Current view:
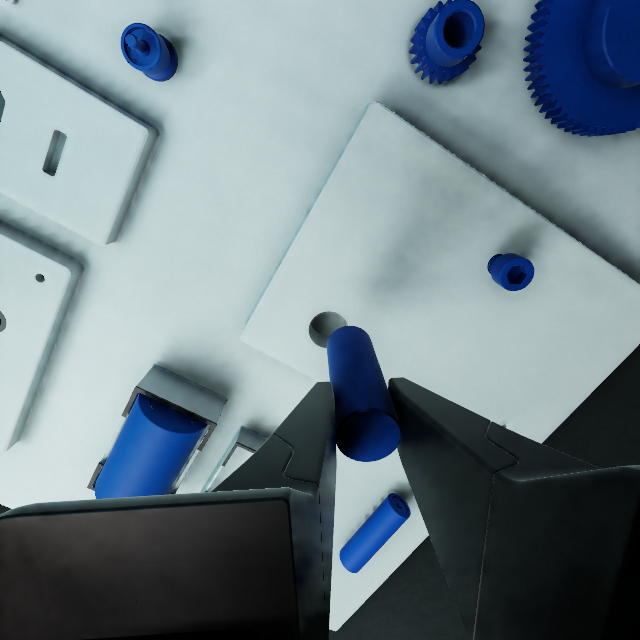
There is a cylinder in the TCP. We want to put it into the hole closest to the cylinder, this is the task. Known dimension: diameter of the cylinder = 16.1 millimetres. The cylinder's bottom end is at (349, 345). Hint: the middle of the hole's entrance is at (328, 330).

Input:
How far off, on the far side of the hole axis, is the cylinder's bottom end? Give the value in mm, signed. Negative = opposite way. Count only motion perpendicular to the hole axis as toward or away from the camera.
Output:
-4.0

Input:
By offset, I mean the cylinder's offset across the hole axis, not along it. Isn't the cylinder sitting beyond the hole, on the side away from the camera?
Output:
No

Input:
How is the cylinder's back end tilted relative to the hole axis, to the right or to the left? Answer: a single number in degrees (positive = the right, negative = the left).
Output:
1

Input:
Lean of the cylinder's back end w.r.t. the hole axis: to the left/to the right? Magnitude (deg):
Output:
Right, 1°

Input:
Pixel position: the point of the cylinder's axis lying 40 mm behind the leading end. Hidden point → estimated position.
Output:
(363, 414)

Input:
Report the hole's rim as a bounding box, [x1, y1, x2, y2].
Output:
[309, 311, 348, 348]

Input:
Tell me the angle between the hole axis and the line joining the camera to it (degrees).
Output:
23°

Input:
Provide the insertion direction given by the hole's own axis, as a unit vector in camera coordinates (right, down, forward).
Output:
[0.00, -0.37, 0.93]

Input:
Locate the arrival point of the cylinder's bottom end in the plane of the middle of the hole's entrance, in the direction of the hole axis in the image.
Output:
(344, 319)

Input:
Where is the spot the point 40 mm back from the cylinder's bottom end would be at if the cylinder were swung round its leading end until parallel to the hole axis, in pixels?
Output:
(359, 411)

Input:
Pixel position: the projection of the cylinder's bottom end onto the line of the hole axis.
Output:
(330, 357)

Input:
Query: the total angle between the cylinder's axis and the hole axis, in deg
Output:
2°
